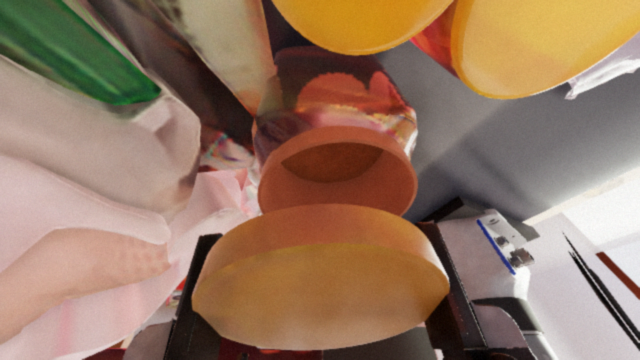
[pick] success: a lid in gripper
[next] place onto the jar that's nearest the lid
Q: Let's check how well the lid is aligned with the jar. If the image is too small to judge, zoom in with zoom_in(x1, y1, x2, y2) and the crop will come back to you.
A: zoom_in(150, 20, 480, 350)
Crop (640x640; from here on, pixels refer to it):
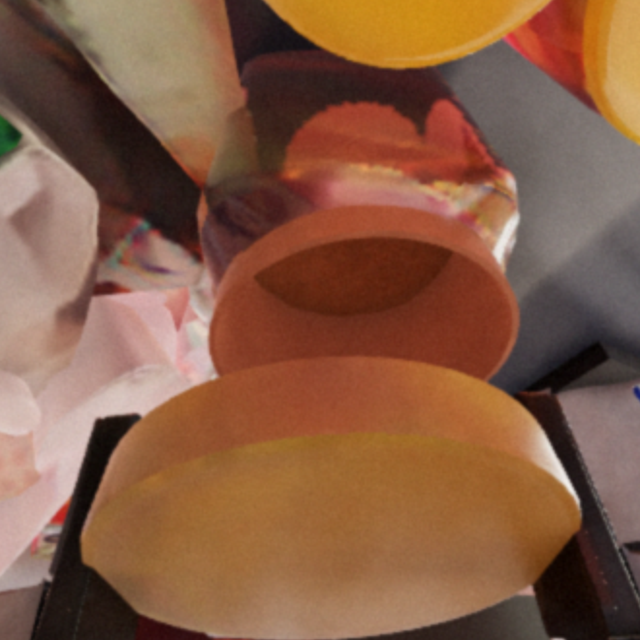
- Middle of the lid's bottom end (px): (332, 505)
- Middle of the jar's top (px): (362, 355)
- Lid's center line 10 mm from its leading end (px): (335, 564)
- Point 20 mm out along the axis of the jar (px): (372, 430)
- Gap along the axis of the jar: 34.6 mm
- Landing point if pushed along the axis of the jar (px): (326, 357)
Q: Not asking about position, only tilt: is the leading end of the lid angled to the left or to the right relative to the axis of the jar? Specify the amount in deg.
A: Left, 1°
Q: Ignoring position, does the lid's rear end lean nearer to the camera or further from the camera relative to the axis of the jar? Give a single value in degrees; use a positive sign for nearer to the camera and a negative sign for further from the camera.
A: +7
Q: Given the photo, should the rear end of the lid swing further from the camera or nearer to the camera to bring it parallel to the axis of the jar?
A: Further
